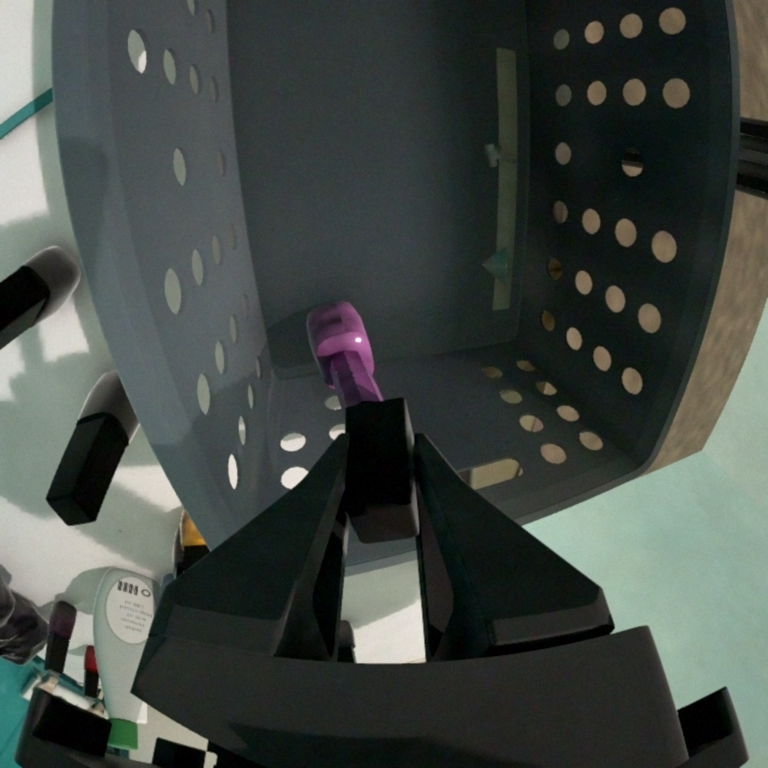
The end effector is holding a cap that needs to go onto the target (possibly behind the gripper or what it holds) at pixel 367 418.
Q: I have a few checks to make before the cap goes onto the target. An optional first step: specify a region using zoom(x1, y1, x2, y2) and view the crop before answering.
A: zoom(290, 340, 490, 540)
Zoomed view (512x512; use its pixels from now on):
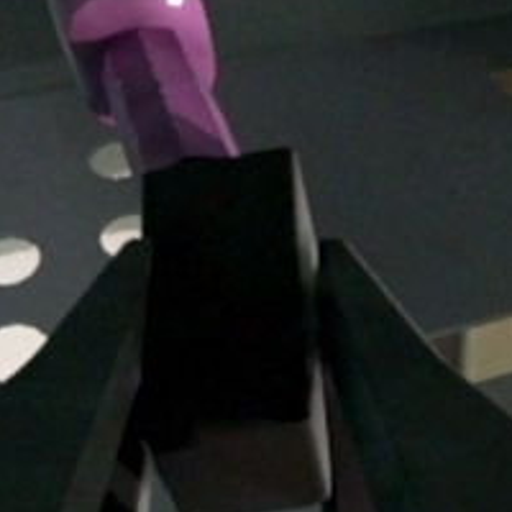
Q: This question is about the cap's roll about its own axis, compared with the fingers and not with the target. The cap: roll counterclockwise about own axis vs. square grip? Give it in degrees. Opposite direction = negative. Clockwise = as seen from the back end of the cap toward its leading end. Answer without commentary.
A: 12
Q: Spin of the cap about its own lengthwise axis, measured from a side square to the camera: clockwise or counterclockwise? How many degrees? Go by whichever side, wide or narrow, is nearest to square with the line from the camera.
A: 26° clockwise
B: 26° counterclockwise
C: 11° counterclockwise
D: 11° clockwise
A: C
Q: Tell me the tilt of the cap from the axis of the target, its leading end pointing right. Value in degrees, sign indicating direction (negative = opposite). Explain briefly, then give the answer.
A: Leading end at (231, 218)
30 mm back along its center line: (236, 400)
If it were straight, that would be at (303, 387)
The difference has a component of 66.6 px left
At about 9.48 px/mm, that's 66.6 / 9.48 = 7.0 mm
Its back end leans asin(7.0 / 30) = 13° that way, so its leading end points right
So: 13
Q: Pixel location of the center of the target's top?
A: (199, 200)
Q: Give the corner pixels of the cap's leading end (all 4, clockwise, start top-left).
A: (137, 172), (294, 144), (318, 260), (175, 284)
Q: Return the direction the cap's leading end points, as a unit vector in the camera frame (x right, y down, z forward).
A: [-0.02, -0.56, 0.83]
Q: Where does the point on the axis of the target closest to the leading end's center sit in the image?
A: (208, 224)
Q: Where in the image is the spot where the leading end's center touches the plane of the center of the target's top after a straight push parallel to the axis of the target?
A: (221, 195)
